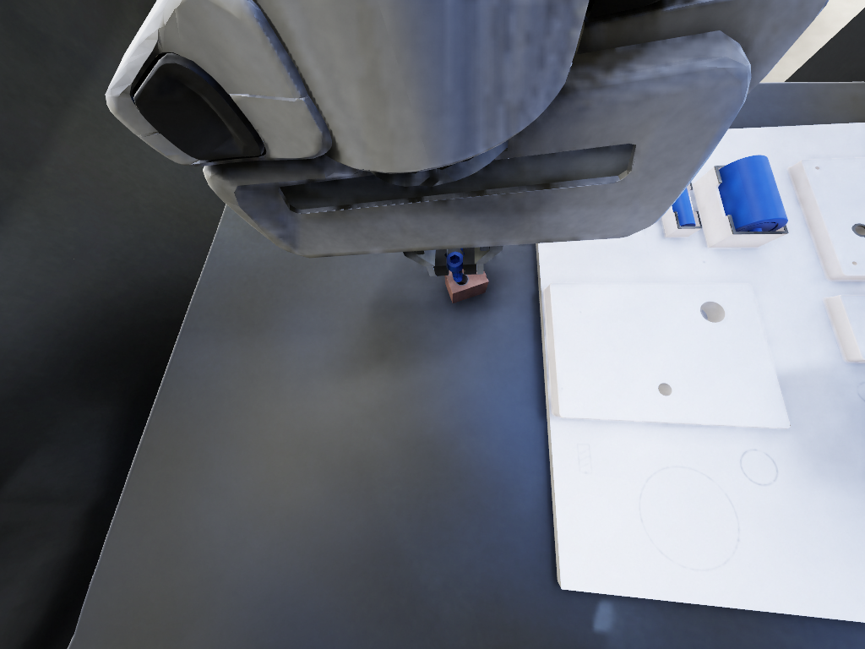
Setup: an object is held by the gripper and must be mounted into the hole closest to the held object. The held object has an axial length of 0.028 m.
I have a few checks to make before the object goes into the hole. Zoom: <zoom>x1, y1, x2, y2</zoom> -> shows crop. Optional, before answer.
<zoom>410, 220, 510, 320</zoom>
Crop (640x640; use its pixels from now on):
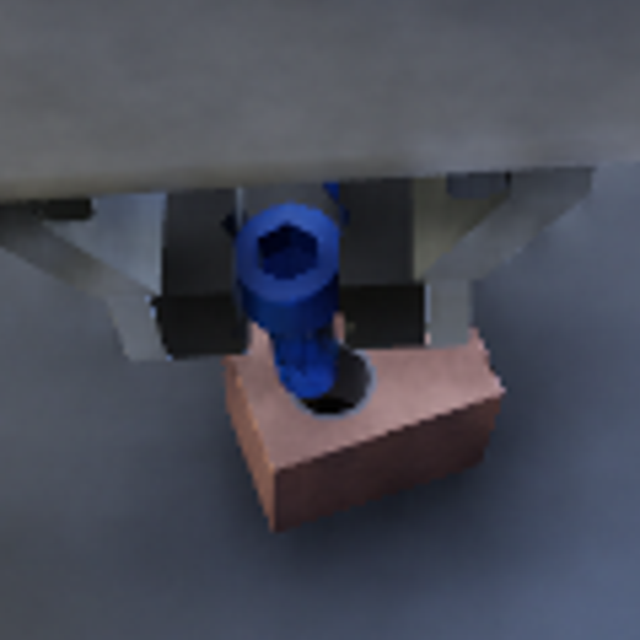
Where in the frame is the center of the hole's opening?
(331, 379)
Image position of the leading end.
(309, 371)
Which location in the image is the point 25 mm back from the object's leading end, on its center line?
(294, 266)
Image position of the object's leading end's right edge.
(341, 371)
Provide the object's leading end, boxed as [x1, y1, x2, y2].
[277, 342, 341, 400]
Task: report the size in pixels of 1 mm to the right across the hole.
7.7
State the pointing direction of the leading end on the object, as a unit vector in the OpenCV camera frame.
[0.17, 0.31, 0.93]
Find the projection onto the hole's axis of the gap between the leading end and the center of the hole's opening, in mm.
2 mm
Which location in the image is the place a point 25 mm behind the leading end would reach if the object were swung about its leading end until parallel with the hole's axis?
(312, 280)
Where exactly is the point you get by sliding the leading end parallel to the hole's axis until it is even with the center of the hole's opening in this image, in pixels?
(309, 378)
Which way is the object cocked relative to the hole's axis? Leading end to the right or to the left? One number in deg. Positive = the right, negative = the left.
+5
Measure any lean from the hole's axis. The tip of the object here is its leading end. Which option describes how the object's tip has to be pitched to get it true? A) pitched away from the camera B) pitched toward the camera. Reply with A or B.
A
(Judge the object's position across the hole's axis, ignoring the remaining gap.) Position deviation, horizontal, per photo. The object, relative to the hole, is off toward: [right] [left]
Left
